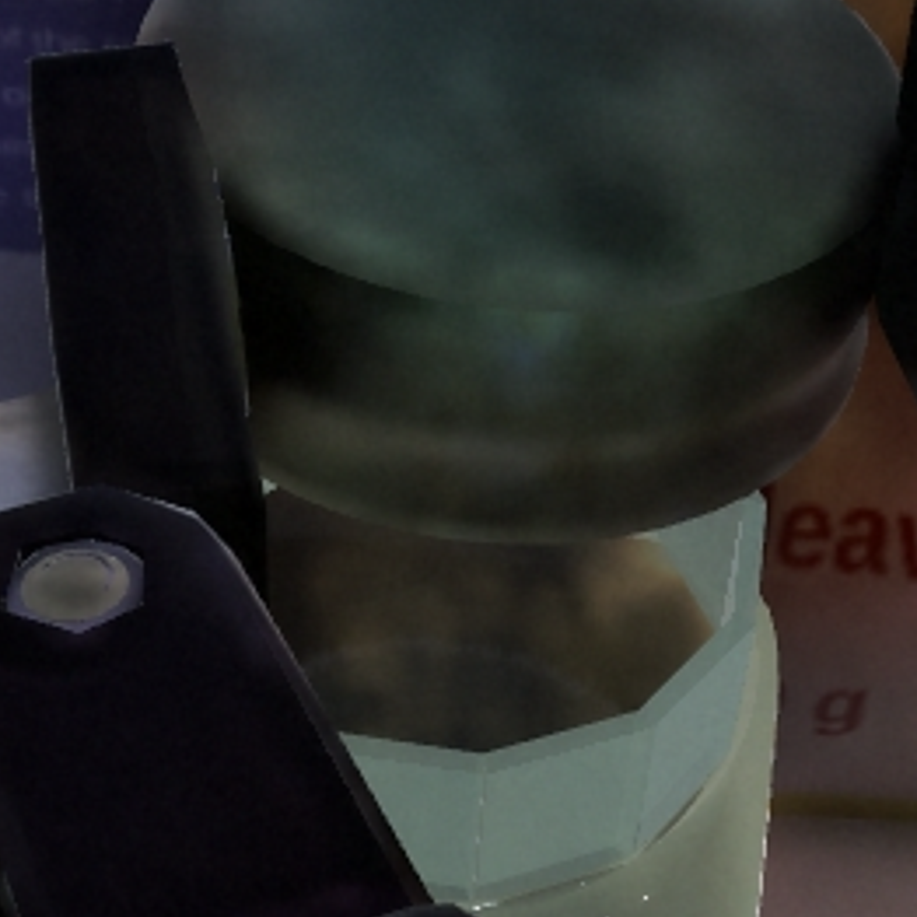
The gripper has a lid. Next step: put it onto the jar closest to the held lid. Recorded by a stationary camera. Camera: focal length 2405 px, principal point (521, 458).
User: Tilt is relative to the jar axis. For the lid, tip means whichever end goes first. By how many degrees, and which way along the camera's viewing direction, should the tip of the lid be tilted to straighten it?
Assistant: 3.1° away from the camera
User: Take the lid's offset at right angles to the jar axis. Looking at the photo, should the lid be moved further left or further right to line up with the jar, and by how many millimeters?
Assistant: Further left, 2.1 mm
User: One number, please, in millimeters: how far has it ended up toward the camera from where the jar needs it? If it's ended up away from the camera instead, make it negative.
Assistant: -9.3 mm
